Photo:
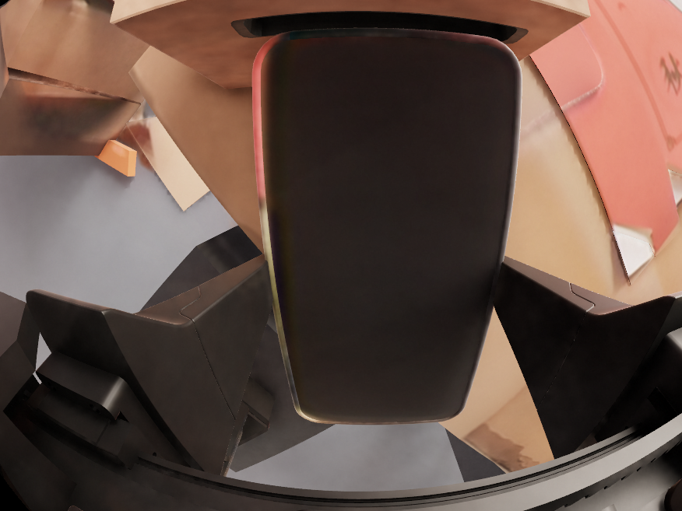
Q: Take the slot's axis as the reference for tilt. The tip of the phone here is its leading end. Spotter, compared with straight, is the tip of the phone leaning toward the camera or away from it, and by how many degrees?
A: Toward the camera, 10.5°

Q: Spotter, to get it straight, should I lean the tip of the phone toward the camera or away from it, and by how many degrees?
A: Away from the camera, 10.5°

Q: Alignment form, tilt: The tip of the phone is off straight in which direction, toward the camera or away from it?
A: The tip is off straight by 10.5° toward the camera.

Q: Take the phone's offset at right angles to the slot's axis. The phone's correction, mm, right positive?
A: -2 mm

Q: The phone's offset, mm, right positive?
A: 2 mm
